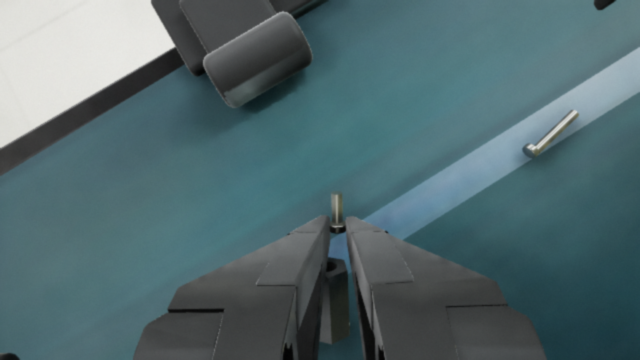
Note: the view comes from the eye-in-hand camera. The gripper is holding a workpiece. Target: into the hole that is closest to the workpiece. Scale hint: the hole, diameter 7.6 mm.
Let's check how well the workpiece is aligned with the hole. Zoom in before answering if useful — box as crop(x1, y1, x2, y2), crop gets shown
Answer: crop(280, 200, 400, 320)
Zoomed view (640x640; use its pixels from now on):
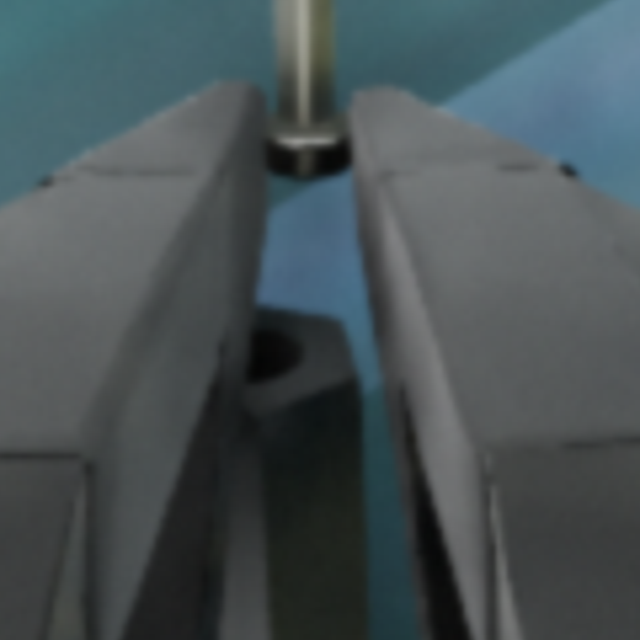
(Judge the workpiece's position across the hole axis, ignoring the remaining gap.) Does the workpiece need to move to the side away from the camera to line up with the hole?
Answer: No
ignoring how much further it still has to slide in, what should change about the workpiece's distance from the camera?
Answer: make it closer
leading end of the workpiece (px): [309, 162]
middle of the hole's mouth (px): [247, 355]
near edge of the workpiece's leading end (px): [311, 182]
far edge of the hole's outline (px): [246, 328]
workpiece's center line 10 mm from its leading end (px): [305, 26]
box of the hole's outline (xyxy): [190, 328, 304, 383]
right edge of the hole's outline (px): [304, 353]
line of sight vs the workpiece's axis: 66°
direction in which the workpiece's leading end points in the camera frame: [0.04, 0.95, 0.30]
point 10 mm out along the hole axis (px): [240, 218]
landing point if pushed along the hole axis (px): [314, 297]
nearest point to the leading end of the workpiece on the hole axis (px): [240, 215]
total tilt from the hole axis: 1°
